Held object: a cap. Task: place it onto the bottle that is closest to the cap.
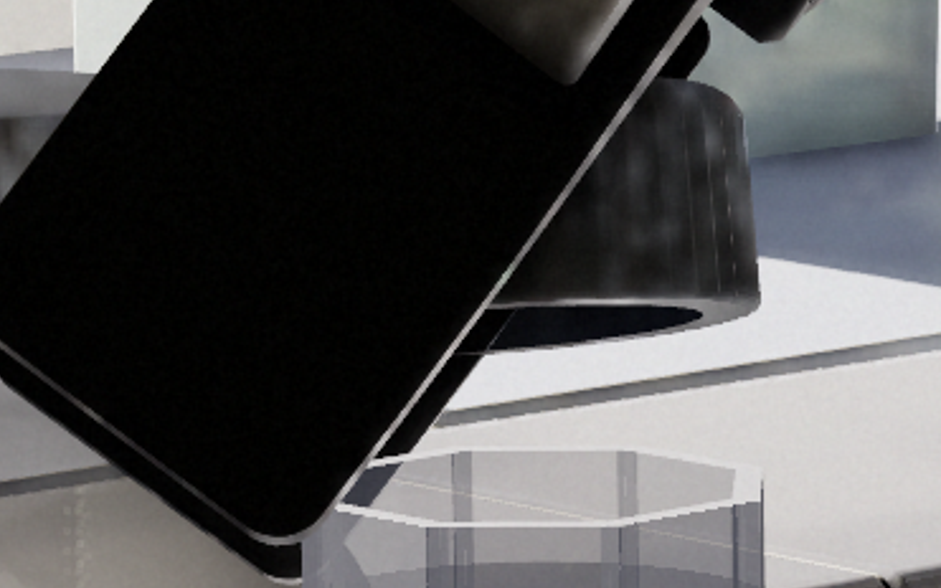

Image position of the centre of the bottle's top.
(534, 483)
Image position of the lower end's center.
(468, 332)
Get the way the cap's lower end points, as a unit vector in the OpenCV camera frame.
[0.07, 0.99, -0.08]
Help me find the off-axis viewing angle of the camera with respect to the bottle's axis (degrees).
80
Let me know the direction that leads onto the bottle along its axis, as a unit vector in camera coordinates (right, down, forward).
[0.01, 0.99, 0.17]
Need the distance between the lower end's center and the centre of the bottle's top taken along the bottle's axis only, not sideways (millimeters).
7.1
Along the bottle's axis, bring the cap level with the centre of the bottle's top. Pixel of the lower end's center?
(469, 470)
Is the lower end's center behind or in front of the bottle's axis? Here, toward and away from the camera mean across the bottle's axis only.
behind
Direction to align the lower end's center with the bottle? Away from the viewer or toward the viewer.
toward
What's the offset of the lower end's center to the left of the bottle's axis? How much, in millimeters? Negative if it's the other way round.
+3.3
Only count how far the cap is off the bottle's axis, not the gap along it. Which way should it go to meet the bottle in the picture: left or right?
Right
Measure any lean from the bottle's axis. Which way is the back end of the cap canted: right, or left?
It's canted left.
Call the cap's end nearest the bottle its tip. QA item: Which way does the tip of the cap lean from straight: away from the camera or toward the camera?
The tip leans 14° toward the camera.
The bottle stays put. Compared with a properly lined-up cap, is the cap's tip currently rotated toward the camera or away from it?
The tip is rotated 14° toward the camera.
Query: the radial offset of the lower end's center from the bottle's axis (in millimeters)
5.1
